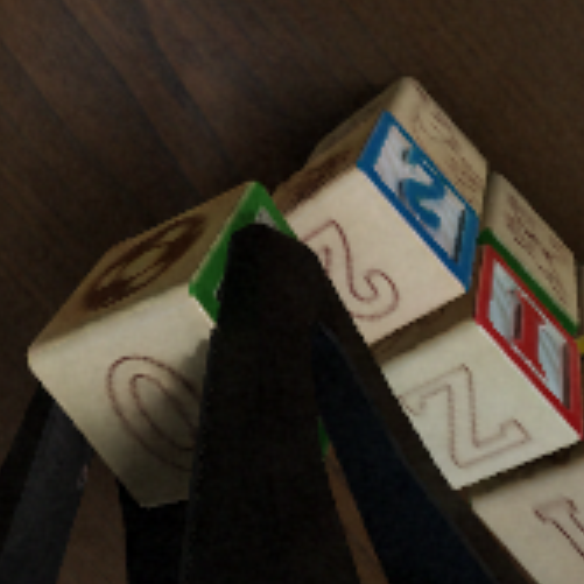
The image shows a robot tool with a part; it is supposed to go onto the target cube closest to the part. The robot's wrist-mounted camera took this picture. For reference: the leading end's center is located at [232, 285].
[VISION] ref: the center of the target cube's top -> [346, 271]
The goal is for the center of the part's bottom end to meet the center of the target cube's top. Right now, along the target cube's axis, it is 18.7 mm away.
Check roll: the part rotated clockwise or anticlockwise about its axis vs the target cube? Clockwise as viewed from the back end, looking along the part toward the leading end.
clockwise
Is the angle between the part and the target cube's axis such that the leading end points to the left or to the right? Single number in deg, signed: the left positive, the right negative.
+3
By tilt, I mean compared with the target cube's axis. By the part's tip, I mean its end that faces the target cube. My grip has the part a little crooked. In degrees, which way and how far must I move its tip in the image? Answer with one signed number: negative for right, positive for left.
-3°
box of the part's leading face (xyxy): [112, 174, 360, 378]
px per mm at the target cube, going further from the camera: 4.7
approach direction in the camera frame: [0.37, -0.41, 0.83]
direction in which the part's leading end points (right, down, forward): [0.34, -0.45, 0.83]
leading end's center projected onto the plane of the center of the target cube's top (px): [266, 232]
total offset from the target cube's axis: 15.8 mm
